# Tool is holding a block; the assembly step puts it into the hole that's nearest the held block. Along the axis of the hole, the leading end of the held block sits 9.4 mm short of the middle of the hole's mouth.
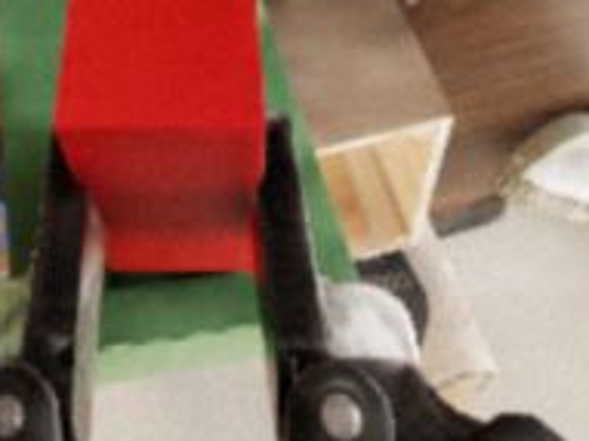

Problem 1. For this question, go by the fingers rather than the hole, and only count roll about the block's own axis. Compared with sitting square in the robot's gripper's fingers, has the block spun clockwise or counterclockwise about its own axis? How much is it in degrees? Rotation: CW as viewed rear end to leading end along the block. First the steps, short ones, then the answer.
Across its leading end, its midline runs from (113, 202) to (253, 202)
Square in the fingers, that would run from (113, 203) to (253, 201)
So it's rolled about 1° clockwise
Answer: 1° clockwise

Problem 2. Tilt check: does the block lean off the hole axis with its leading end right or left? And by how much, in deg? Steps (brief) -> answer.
Leading end at (182, 202)
50 mm back along its center line: (164, 73)
If it were straight, that would be at (225, 70)
The difference has a component of 56.3 px left
At about 6.46 px/mm, that's 56.3 / 6.46 = 8.7 mm
Its rear end leans asin(8.7 / 50) = 10° that way, so its leading end points right
Answer: 10° right

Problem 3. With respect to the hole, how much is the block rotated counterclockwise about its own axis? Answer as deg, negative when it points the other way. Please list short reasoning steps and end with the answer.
Across its leading end, its midline runs from (113, 202) to (253, 202)
Matched to the hole, that would run from (114, 216) to (250, 188)
So it's rolled about 12° clockwise
Answer: -12

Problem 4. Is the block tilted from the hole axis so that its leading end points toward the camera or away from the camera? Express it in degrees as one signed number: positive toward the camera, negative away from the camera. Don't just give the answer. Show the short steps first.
Leading end at (182, 202)
50 mm back along its center line: (164, 73)
If it were straight, that would be at (225, 70)
The difference has a component of 18.6 px toward the camera
At about 5.33 px/mm, that's 18.6 / 5.33 = 3.5 mm
Its rear end leans asin(3.5 / 50) = 4° that way, so its leading end points away from the camera
Answer: -4

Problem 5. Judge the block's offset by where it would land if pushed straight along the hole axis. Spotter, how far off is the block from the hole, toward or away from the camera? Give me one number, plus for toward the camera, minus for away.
+3.9 mm

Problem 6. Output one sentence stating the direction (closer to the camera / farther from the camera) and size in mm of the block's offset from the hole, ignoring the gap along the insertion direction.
The block is 3.9 mm closer to the camera.
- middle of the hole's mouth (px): (173, 200)
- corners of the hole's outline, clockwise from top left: (87, 140), (229, 124), (268, 267), (107, 290)
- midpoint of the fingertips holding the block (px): (173, 139)
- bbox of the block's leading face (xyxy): [109, 139, 258, 273]
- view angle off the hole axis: 25°
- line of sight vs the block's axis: 23°
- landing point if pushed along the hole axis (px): (177, 219)
